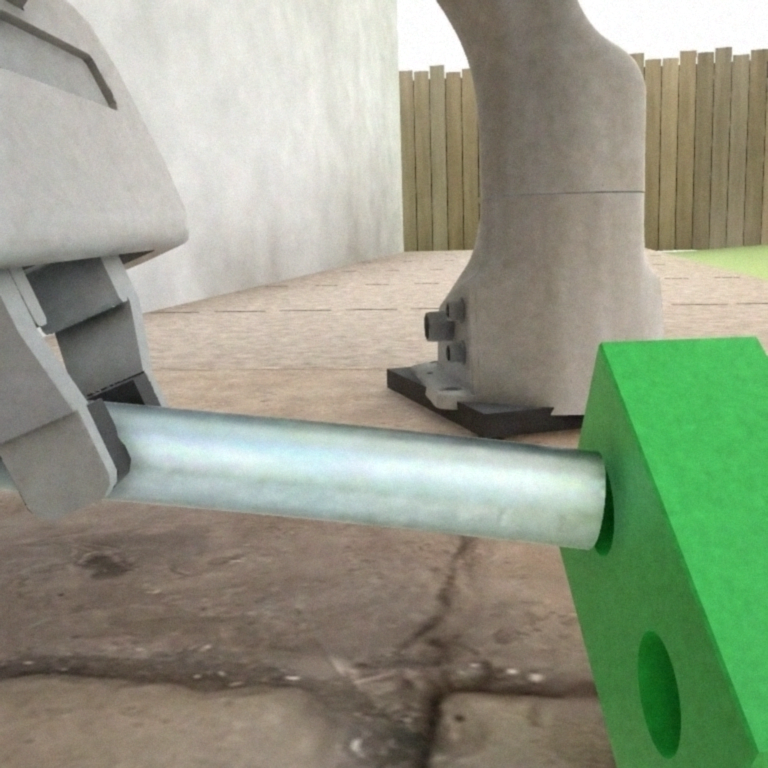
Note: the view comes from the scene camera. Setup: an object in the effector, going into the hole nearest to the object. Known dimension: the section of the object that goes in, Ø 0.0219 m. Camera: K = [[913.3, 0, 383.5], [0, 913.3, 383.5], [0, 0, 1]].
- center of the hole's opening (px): [598, 505]
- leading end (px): [595, 500]
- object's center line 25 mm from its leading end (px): [481, 489]
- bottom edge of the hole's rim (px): [602, 557]
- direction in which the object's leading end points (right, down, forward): [1.00, 0.10, -0.01]
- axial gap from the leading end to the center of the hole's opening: 3.0 mm
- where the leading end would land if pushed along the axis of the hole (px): [609, 499]
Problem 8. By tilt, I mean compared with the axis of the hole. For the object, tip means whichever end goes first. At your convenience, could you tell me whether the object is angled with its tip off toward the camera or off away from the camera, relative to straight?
Toward
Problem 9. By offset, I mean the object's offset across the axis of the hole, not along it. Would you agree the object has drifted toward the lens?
Yes
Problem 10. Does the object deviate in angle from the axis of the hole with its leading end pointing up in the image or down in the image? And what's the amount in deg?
8 degrees down
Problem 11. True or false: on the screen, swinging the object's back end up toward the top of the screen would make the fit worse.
True
